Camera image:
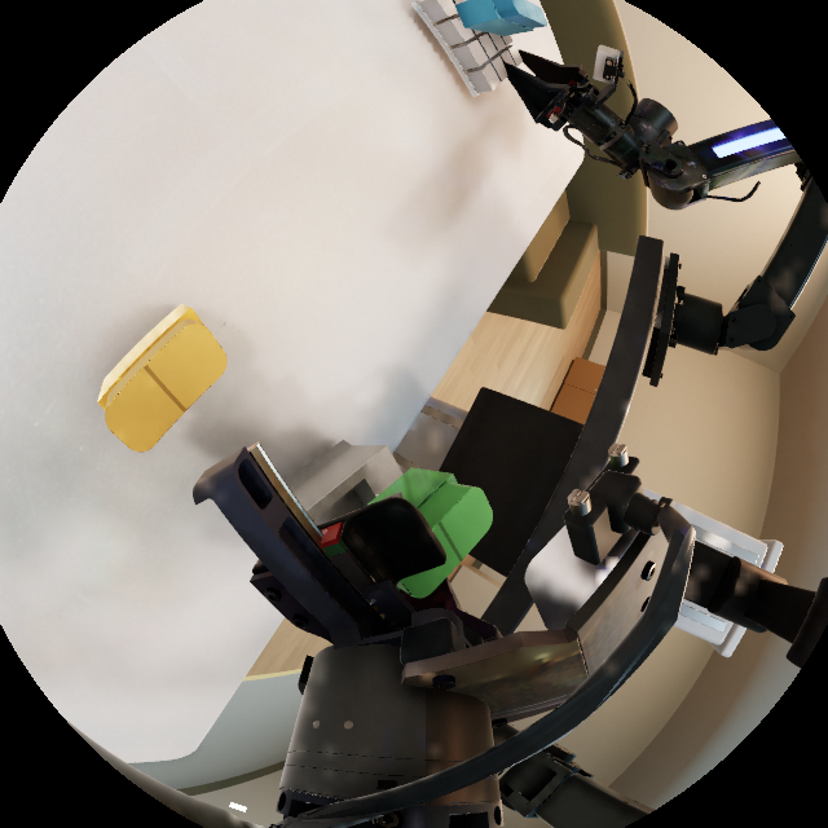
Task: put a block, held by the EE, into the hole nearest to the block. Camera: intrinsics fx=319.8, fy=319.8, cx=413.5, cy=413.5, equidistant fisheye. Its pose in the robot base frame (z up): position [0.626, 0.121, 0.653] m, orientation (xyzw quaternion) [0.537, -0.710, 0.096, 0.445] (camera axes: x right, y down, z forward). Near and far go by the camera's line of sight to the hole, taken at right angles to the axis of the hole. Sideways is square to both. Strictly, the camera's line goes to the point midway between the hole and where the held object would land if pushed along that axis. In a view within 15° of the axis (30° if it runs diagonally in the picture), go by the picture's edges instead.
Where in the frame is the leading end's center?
(387, 517)

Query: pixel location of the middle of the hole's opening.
(342, 526)

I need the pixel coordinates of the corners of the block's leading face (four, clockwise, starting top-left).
(334, 531), (411, 466), (432, 504), (362, 567)

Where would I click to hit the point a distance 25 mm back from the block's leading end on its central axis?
(411, 527)

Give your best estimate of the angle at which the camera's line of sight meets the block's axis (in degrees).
34

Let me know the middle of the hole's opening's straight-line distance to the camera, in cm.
21.1 cm

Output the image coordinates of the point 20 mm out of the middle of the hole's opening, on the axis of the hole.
(357, 533)

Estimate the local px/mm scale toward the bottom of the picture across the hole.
1.5

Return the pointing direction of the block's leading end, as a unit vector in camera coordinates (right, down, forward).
[-0.58, 0.05, 0.81]

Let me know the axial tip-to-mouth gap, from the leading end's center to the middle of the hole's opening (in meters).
0.0259

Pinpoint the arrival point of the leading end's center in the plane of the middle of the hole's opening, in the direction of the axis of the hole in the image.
(365, 510)

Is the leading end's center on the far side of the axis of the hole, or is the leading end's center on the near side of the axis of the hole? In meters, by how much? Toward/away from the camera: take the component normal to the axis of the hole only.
0.0120 m to the far side

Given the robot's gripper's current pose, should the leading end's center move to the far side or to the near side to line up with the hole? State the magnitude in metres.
0.0120 m to the near side

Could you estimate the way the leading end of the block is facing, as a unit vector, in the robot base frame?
[-0.46, -0.09, -0.88]

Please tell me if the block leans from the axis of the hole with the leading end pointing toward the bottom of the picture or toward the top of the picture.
up

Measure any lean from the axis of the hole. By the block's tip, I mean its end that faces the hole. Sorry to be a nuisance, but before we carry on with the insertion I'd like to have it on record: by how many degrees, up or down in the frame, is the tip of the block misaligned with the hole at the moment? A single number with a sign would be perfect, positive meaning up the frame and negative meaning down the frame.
+4°

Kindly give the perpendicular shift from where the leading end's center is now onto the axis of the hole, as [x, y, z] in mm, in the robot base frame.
[0.1, 19.7, -0.3]

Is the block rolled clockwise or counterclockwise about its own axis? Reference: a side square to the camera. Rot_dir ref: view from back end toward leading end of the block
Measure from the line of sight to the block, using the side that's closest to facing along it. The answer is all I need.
clockwise

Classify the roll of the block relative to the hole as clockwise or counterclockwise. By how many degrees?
0 deg

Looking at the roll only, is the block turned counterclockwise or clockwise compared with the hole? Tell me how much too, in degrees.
0 deg
